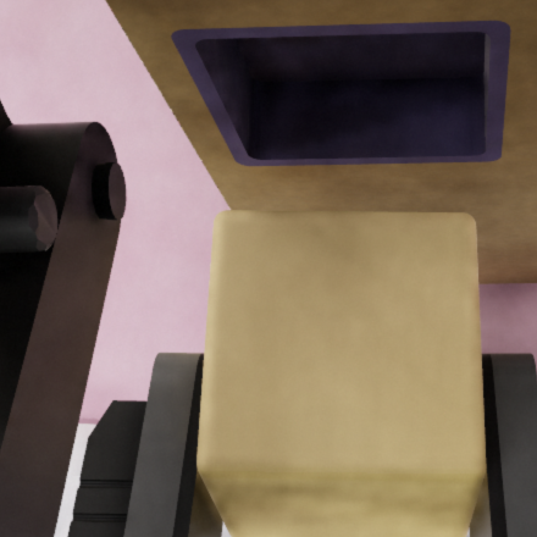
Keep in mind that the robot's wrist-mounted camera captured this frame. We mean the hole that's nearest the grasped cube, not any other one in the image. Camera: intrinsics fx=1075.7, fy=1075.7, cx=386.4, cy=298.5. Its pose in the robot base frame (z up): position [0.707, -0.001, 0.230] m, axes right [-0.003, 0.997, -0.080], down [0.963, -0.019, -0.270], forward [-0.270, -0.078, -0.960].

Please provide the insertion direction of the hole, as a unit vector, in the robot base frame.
[-1.00, 0.00, 0.00]
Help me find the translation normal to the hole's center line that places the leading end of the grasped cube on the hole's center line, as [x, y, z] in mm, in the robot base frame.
[0.0, 2.5, 15.3]
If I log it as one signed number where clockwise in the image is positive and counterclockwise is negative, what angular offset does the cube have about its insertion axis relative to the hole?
5°
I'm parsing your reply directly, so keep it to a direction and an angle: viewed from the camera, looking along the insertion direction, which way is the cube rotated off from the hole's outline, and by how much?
clockwise 5°
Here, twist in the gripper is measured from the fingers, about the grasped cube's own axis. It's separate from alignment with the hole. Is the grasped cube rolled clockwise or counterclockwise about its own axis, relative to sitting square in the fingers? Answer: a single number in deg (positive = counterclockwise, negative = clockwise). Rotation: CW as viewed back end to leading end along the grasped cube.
0
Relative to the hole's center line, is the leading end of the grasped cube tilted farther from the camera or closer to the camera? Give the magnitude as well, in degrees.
farther, 10°
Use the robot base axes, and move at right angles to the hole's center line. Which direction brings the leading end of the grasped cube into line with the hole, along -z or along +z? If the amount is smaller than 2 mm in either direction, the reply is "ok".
+z
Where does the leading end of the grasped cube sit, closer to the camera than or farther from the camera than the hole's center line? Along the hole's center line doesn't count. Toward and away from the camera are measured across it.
farther
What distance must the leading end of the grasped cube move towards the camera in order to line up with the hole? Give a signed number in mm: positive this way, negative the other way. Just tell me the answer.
15.5
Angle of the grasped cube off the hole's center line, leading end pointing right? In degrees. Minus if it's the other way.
0
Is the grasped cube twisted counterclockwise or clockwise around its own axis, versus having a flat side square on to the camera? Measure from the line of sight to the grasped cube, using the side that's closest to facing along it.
counterclockwise
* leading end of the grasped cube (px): [348, 268]
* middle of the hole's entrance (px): [355, 104]
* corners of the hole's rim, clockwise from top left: [191, 39], [491, 30], [485, 155], [250, 161]
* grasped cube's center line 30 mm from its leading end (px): [344, 491]
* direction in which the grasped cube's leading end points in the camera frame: [0.00, -0.90, 0.44]
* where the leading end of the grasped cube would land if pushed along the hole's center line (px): [349, 154]
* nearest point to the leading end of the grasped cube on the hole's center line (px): [354, 229]
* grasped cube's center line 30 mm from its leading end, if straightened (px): [345, 499]
